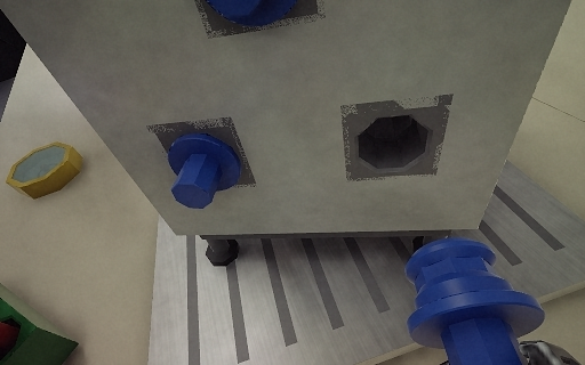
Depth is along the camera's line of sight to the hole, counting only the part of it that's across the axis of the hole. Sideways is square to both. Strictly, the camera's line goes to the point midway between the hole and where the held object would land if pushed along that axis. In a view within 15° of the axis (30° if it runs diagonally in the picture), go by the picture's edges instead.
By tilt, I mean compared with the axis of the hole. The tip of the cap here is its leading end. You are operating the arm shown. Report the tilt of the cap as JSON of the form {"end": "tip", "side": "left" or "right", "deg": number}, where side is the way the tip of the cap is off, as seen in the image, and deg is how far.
{"end": "tip", "side": "left", "deg": 6}

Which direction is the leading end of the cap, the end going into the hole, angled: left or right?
left

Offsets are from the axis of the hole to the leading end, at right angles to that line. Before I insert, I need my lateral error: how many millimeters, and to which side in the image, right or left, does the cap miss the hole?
6.0 mm, right

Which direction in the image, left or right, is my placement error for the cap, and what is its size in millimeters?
Right, 6.0 mm

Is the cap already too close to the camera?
No

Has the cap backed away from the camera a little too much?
Yes
